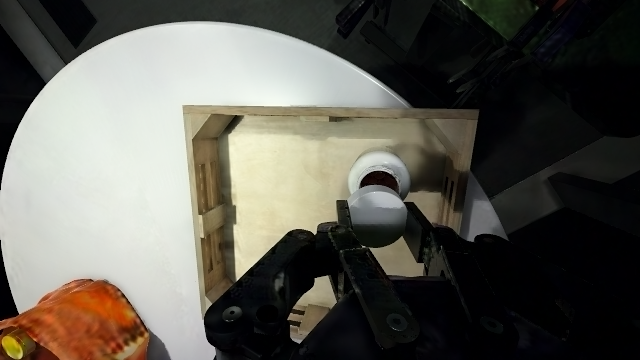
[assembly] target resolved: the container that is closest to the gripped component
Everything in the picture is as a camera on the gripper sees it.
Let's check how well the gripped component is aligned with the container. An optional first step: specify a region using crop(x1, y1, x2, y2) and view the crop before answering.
crop(300, 120, 440, 260)
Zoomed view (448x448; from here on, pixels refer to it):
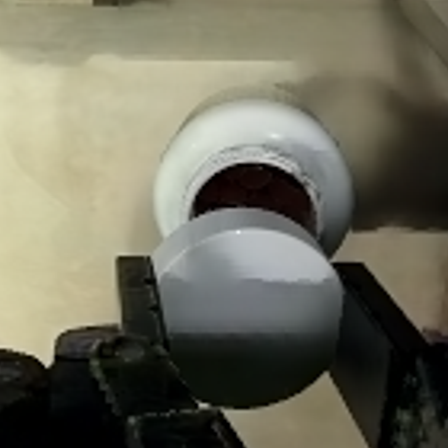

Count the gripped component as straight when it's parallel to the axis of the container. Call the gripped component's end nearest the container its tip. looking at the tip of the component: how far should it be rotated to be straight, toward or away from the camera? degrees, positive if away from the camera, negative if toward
+7°

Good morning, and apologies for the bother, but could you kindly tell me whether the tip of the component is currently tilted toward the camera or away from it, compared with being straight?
Toward

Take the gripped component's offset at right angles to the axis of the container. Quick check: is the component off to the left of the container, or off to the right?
It's off to the left.

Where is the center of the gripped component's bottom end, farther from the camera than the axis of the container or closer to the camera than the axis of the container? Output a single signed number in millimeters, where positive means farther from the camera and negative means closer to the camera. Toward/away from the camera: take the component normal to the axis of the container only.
+5.1

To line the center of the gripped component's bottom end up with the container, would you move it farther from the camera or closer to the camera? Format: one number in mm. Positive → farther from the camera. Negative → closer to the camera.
-5.1
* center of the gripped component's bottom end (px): (235, 297)
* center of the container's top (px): (251, 222)
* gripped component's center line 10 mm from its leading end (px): (244, 320)
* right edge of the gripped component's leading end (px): (333, 292)
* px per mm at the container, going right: 4.0
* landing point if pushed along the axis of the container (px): (237, 241)
